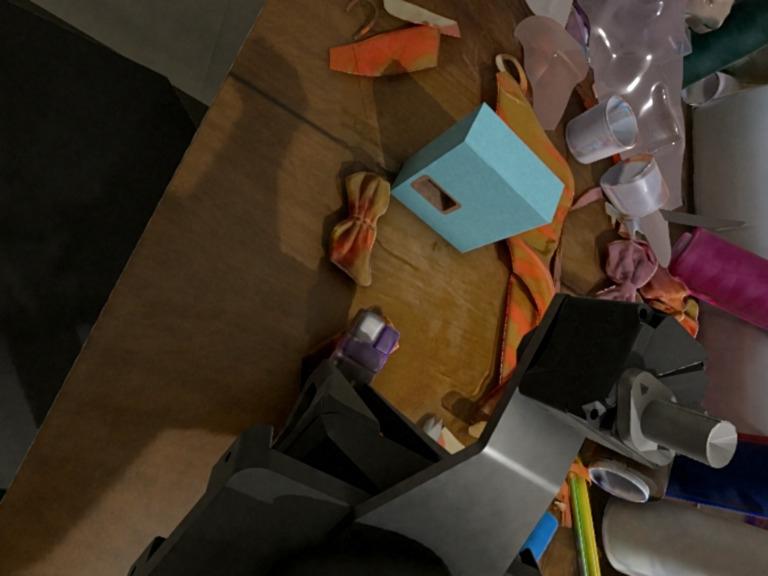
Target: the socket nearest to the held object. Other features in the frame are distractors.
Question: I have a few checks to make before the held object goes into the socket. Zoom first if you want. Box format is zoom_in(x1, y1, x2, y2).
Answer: zoom_in(300, 140, 580, 420)
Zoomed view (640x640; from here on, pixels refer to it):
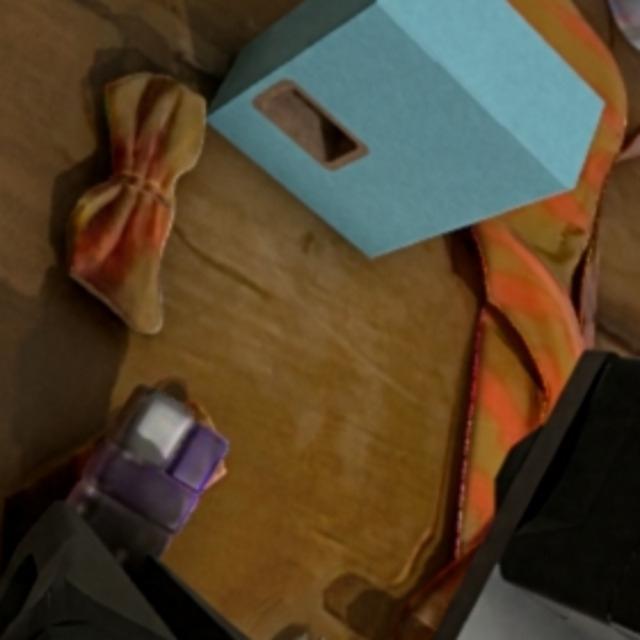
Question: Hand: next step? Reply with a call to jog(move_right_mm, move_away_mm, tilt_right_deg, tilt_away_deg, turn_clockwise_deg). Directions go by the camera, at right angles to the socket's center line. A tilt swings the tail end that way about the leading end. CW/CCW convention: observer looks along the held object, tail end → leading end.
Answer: jog(-3.8, 6.5, 5, -16, 2)
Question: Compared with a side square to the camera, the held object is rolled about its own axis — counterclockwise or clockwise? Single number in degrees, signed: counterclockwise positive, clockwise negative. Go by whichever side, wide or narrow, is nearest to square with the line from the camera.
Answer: -20
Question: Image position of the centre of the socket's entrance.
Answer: (309, 126)
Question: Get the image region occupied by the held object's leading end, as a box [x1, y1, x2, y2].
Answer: [140, 380, 230, 436]
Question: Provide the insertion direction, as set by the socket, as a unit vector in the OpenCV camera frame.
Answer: [0.42, -0.82, 0.39]
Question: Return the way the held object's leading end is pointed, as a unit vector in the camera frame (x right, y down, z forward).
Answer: [0.52, -0.84, 0.12]
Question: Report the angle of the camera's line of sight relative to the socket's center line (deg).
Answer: 53°
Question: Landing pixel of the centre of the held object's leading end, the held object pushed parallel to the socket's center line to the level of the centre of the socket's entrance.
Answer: (331, 119)
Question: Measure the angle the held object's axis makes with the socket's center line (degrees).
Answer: 17°
